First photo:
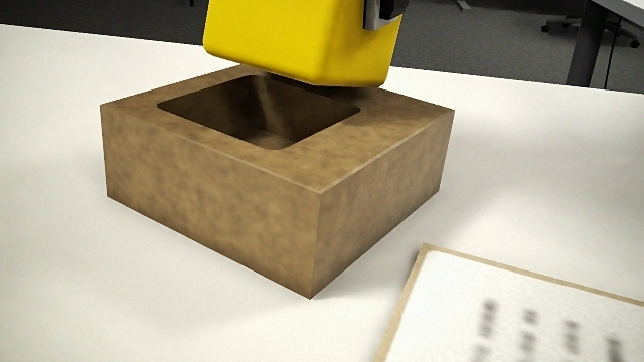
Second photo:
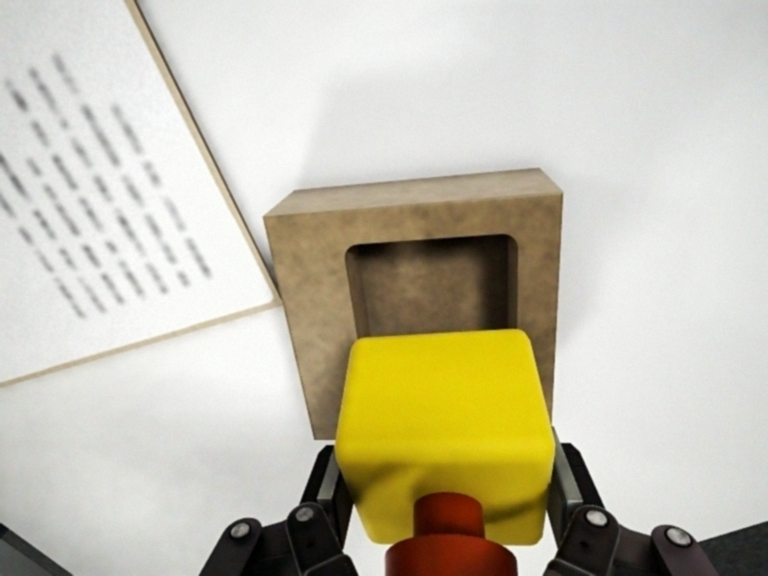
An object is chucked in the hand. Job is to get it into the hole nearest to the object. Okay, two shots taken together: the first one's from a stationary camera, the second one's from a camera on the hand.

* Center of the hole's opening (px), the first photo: (262, 107)
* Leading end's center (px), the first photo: (296, 72)
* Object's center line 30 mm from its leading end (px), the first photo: (308, 11)
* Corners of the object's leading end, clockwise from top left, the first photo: (202, 54), (280, 61), (382, 89), (316, 87)
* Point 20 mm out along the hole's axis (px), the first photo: (264, 65)
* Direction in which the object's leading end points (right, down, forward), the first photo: [-0.21, 0.94, 0.25]
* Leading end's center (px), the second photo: (442, 383)
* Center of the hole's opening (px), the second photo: (433, 316)
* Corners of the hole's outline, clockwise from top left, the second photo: (342, 245), (518, 232), (516, 380), (364, 384)
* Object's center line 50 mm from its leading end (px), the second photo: (447, 494)
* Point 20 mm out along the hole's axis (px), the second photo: (433, 340)
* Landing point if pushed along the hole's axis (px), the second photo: (442, 369)
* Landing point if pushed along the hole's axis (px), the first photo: (294, 92)
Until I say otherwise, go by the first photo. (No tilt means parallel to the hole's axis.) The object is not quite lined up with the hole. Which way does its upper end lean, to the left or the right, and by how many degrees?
To the right, 8°
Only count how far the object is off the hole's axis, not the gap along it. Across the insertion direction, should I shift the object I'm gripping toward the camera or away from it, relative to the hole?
I should shift it toward the camera.
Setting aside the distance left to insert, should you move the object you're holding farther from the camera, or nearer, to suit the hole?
Nearer
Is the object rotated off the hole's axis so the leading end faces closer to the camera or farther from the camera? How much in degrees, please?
Closer, 12 deg
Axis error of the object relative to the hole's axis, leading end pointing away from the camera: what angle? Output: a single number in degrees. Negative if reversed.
-12
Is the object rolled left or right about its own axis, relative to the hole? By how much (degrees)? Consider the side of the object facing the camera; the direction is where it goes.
Right, 1 deg
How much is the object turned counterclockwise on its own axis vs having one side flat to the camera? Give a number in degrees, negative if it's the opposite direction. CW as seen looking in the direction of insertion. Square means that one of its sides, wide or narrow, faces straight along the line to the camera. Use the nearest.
-33
